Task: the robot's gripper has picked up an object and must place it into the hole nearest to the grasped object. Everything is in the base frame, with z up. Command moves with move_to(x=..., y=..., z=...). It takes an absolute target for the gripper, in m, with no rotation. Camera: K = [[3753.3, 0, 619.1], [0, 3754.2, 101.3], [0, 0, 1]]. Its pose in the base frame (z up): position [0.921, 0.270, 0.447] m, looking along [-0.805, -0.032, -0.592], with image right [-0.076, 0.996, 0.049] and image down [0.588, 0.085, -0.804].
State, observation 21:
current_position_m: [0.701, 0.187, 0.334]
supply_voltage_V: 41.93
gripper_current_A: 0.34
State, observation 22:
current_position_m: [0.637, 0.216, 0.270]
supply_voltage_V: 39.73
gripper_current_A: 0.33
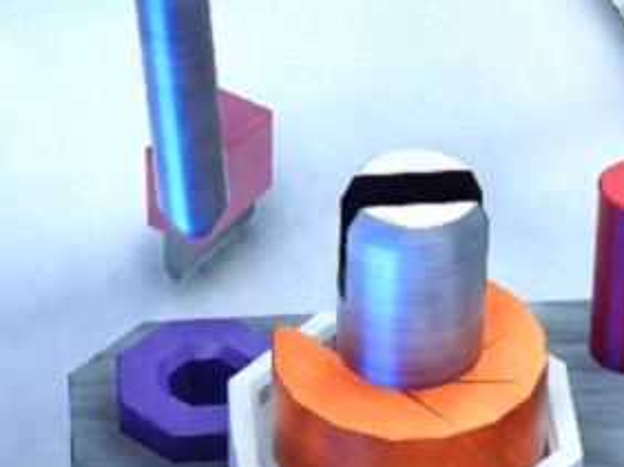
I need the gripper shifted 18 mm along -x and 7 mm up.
move_to(x=0.619, y=0.216, z=0.277)
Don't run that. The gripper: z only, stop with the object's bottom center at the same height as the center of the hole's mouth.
move_to(x=0.637, y=0.216, z=0.249)
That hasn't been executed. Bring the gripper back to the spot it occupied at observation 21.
move_to(x=0.701, y=0.187, z=0.334)
